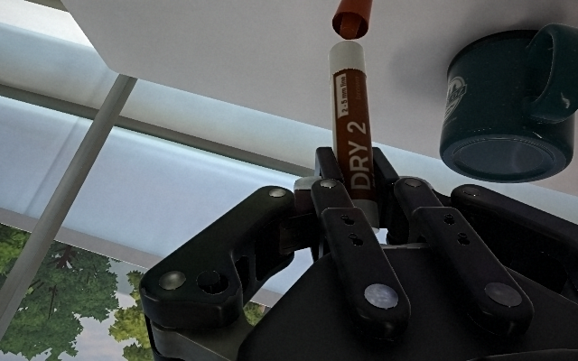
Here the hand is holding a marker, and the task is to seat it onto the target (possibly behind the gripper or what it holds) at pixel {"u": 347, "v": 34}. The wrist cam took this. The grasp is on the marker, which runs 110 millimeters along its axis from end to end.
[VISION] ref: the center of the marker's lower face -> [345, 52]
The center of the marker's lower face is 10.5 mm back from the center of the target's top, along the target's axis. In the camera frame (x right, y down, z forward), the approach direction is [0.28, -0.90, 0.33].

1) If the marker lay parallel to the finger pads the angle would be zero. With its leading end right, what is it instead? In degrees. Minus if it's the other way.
2
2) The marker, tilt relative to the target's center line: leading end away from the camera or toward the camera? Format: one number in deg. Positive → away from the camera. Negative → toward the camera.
3
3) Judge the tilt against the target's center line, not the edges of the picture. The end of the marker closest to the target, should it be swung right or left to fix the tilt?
It should be swung right.
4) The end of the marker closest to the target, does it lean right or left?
It leans left.
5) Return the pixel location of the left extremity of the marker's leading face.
[328, 51]
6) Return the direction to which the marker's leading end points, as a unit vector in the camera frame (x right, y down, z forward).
[0.00, -0.93, 0.38]
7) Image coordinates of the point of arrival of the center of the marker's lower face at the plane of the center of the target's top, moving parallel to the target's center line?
[350, 36]
